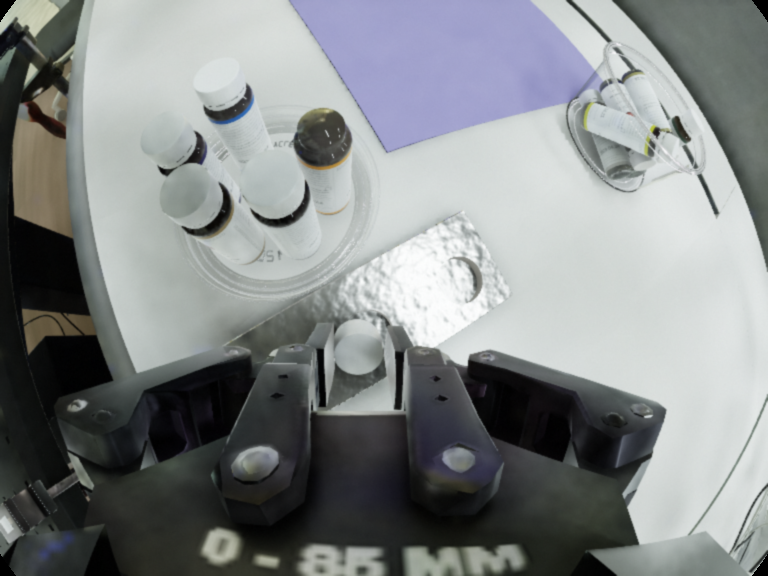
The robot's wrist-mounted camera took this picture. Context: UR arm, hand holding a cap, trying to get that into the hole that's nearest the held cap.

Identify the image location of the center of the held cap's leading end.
(356, 339)
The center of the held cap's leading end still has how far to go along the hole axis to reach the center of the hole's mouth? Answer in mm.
Unclear when looking along the axis: about 6 to 23 mm. A side view would settle it.
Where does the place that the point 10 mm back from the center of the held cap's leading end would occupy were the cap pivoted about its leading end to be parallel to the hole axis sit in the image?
(357, 339)
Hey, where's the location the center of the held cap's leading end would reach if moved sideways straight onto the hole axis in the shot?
(370, 335)
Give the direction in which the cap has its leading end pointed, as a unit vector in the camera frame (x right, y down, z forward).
[-0.14, -0.36, 0.92]
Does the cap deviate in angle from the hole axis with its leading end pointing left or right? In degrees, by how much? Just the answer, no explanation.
2.6° left
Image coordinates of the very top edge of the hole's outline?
(369, 309)
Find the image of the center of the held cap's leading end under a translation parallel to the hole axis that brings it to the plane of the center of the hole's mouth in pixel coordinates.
(355, 338)
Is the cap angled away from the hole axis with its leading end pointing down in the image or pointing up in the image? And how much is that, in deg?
28.3° up
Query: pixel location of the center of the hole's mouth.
(369, 335)
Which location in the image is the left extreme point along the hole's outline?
(343, 335)
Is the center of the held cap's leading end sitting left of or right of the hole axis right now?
left
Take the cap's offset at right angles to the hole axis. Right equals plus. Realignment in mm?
6.5 mm
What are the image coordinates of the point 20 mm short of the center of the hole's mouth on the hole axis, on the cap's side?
(371, 336)
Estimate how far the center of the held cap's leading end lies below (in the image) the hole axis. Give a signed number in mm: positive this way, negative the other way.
1.5
